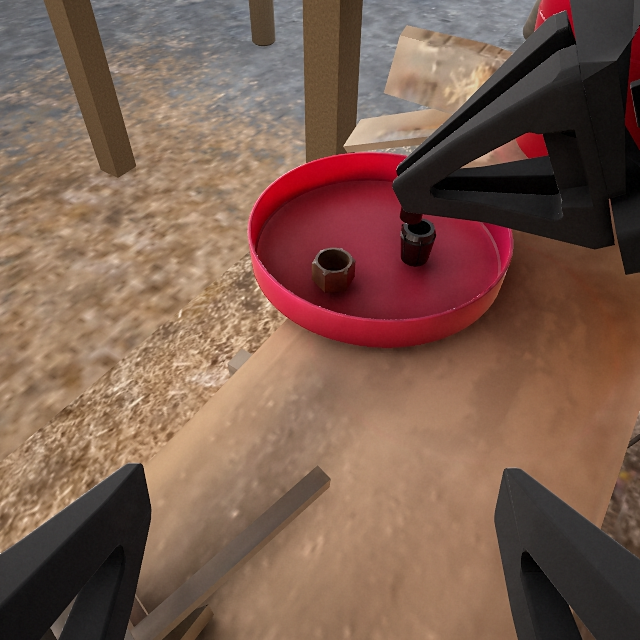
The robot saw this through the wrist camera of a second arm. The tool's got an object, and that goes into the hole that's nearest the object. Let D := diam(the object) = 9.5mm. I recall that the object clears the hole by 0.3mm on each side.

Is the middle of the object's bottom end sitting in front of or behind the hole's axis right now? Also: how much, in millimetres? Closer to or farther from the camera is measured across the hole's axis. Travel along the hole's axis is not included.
in front, 2 mm
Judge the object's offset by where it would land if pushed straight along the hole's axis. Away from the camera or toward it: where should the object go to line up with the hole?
Away from it
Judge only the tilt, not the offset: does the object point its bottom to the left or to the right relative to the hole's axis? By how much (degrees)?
left, 3.2 degrees
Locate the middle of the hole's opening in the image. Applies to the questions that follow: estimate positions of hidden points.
(419, 227)
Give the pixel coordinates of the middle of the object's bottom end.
(410, 218)
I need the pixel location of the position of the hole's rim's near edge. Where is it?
(418, 234)
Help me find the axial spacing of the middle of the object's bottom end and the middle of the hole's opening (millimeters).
6 mm
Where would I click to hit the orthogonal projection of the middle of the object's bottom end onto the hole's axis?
(421, 215)
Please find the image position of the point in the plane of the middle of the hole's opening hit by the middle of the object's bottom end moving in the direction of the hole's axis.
(408, 229)
